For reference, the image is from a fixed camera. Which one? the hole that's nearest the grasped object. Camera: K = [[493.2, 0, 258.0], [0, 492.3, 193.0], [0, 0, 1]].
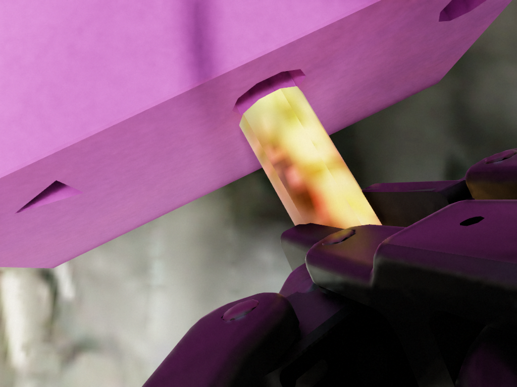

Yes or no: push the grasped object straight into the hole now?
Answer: No. Tilt the grasped object's tail end 3° to the left and 3° further from the camera, pivoting on its leading end. Move the grasped object 0.14 cm to the right and 0.44 cm nearer to the camera. Then guide it straight in.
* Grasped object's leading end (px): [270, 107]
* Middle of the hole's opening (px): [269, 93]
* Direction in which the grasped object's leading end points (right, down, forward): [-0.47, -0.86, 0.21]
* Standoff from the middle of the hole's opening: 0.20 cm
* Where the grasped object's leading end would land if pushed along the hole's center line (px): [266, 100]
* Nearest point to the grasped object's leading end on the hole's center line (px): [273, 100]
